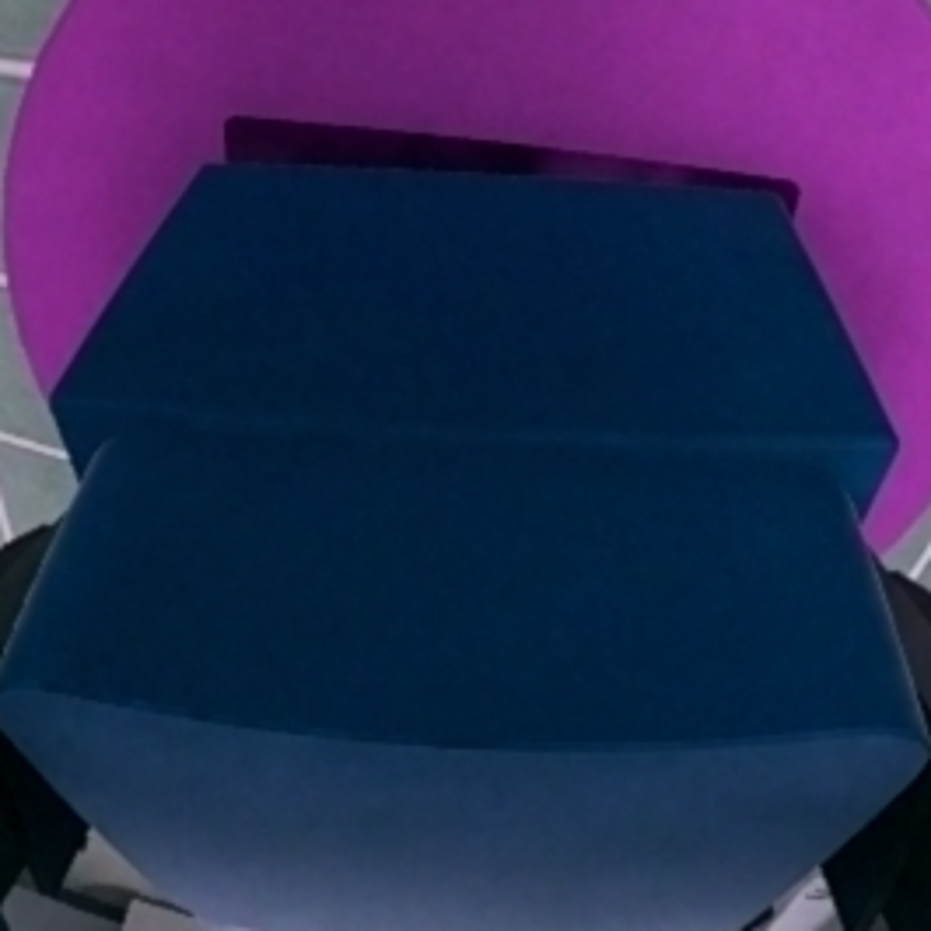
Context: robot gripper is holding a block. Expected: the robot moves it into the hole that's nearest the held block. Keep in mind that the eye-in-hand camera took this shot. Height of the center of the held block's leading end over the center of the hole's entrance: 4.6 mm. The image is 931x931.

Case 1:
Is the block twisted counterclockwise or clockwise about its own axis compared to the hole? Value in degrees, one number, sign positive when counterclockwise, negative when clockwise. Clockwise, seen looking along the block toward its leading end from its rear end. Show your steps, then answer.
Across its leading end, its midline runs from (232, 384) to (725, 410)
Matched to the hole, that would run from (231, 377) to (723, 417)
So it's rolled about 2° counterclockwise
Answer: 2
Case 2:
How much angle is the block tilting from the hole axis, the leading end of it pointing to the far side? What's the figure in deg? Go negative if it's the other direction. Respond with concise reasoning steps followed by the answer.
If it were straight, the block would be seen about 38° from end-on
It's seen about 42° from end-on
Its rear end leans 42 - 38 = 4° to the far side, so its leading end points to the near side
Answer: -4
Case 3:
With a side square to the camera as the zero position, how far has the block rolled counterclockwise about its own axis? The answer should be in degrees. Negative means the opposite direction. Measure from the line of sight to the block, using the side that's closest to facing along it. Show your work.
Across its leading end, its midline runs from (232, 384) to (725, 410)
Square to the camera, that would run from (232, 382) to (725, 412)
So it's rolled about 1° counterclockwise
Answer: 1
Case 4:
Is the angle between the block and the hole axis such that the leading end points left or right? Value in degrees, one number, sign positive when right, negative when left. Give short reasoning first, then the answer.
Leading end at (478, 401)
50 mm back along its center line: (457, 785)
If it were straight, that would be at (417, 765)
The difference has a component of 42.9 px right
At about 11.99 px/mm, that's 42.9 / 11.99 = 3.6 mm
Its rear end leans asin(3.6 / 50) = 4° that way, so its leading end points left
Answer: -4
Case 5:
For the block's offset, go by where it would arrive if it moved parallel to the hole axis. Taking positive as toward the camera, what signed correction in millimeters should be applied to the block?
-1.0 mm
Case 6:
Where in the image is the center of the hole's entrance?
(485, 386)
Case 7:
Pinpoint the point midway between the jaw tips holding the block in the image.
(466, 604)
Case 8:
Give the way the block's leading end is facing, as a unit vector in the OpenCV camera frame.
[0.01, -0.55, 0.84]
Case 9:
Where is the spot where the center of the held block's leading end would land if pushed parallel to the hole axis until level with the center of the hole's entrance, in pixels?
(482, 379)
